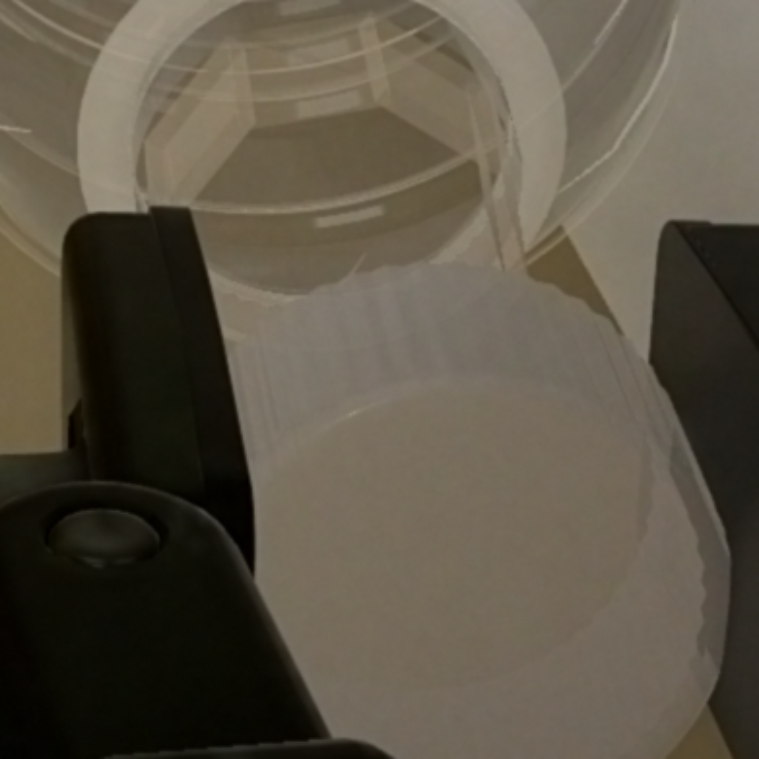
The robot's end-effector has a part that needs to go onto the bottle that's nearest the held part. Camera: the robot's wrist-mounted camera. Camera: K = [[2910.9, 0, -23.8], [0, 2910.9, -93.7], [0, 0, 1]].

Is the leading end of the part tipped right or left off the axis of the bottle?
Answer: left
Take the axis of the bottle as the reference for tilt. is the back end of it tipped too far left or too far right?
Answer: right
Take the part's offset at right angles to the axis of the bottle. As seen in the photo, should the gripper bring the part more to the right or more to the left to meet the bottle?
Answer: It should bring it more to the left.
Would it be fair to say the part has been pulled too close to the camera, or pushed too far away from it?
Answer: pushed
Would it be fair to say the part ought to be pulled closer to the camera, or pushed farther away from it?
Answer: pulled
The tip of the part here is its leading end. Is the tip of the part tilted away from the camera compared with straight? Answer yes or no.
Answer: yes
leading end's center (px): (426, 494)
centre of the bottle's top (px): (340, 252)
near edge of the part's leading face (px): (380, 263)
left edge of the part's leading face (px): (172, 542)
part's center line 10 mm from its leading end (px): (453, 588)
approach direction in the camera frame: [0.01, -0.43, 0.90]
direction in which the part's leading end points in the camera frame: [0.00, -0.31, 0.95]
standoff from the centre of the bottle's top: 18.9 mm
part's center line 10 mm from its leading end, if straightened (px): (449, 609)
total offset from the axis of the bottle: 5.2 mm
